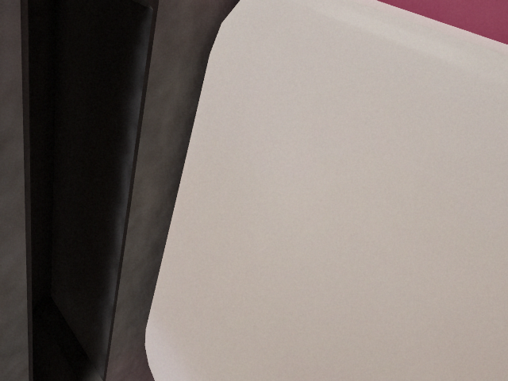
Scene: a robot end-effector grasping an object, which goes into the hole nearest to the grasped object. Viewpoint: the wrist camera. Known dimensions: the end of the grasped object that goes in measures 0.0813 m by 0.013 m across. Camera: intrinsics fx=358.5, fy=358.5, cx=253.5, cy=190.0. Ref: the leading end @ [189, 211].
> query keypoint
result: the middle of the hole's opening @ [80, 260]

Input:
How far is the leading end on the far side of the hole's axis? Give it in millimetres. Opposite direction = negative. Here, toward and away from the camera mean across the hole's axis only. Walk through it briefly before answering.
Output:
Leading end at [189, 211], hole at [80, 260]
Gap along the axis ≈ 1.6 mm
Pushed straight in, it lands at [184, 207]
Its miss has a component of 27.4 px away from the camera
Scale that way ≈ 3.75 px/mm
Offset = 27.4 / 3.75 = 7.3 mm
So: +7.3
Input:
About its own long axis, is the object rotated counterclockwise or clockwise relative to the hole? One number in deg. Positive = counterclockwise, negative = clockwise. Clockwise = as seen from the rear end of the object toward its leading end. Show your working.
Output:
Across its leading end, its midline runs from [159, 330] to [239, 19]
Matched to the hole, that would run from [160, 330] to [237, 19]
So it's rolled about 1° clockwise
So: -1
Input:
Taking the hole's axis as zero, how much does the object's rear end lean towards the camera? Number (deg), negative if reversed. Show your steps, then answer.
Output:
Leading end at [189, 211]
30 mm back along its center line: [315, 324]
If it were straight, that would be at [315, 323]
The difference has a component of 0.8 px away from the camera
At about 1.86 px/mm, that's 0.8 / 1.86 = 0.4 mm
Its rear end leans asin(0.4 / 30) = 1° that way, so its leading end points towards the camera
So: -1
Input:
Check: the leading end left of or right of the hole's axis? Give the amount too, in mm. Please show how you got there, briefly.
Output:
Leading end at [189, 211], hole at [80, 260]
Gap along the axis ≈ 1.6 mm
Pushed straight in, it lands at [184, 207]
Its miss has a component of 111.8 px right
Scale that way ≈ 6.07 px/mm
Offset = 111.8 / 6.07 = 18.4 mm
So: 18.4 mm right
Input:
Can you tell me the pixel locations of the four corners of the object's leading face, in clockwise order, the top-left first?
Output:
[211, 12], [263, 25], [178, 320], [138, 341]
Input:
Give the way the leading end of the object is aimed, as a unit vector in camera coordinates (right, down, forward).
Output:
[-0.69, -0.52, 0.50]
